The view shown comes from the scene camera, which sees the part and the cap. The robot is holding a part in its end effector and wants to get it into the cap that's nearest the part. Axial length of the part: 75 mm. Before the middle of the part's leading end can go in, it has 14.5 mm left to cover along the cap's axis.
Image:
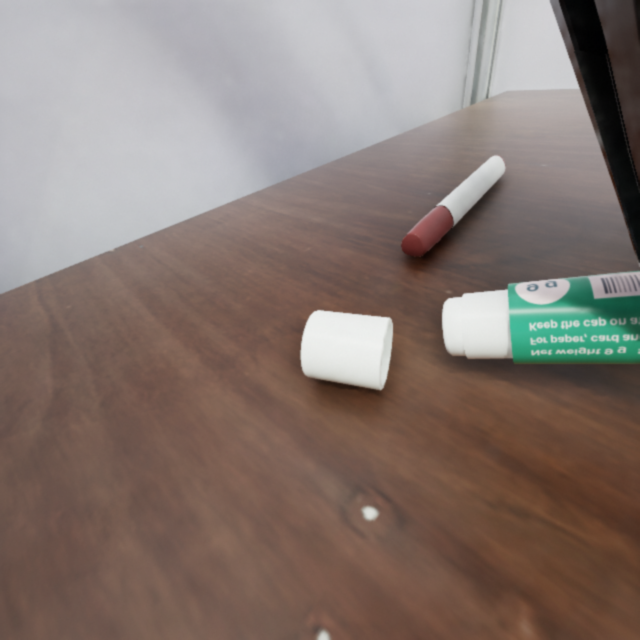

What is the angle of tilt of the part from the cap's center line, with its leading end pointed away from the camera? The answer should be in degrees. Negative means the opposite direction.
12
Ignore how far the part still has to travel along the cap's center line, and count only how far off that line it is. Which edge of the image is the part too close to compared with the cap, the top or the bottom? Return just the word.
top
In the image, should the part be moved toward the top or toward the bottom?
Bottom
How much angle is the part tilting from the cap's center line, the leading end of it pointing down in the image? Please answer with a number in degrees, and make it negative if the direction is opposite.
9
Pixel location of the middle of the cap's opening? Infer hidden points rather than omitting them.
x=386, y=354
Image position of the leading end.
x=447, y=327
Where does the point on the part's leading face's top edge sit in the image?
x=446, y=298
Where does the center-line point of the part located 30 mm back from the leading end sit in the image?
x=591, y=319
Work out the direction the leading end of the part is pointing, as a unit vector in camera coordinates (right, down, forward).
[-0.86, 0.06, 0.50]
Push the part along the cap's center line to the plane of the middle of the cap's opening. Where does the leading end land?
x=391, y=320
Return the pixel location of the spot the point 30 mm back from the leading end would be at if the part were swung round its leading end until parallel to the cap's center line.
x=583, y=342
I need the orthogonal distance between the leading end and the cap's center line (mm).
9 mm
